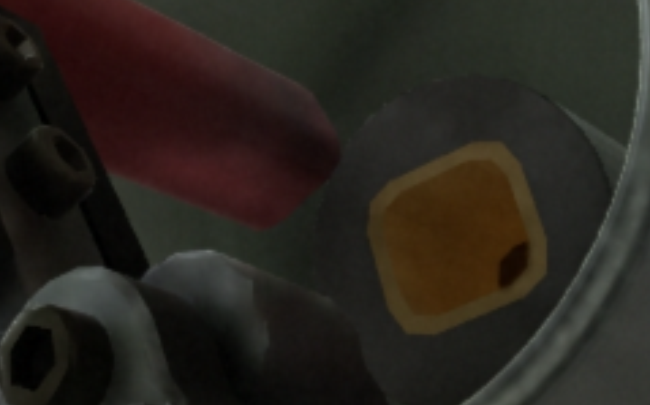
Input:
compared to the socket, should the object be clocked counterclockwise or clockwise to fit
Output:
clockwise
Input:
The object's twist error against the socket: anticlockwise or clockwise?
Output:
The twist error is anticlockwise.
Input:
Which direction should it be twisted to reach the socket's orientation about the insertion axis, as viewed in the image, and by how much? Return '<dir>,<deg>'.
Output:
clockwise,16
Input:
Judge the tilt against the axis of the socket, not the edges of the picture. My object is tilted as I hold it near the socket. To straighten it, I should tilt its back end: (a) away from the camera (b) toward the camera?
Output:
b
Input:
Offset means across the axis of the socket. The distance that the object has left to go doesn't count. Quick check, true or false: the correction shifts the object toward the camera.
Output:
True
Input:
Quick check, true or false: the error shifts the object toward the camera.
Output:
False
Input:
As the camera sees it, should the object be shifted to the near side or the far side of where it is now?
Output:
the near side
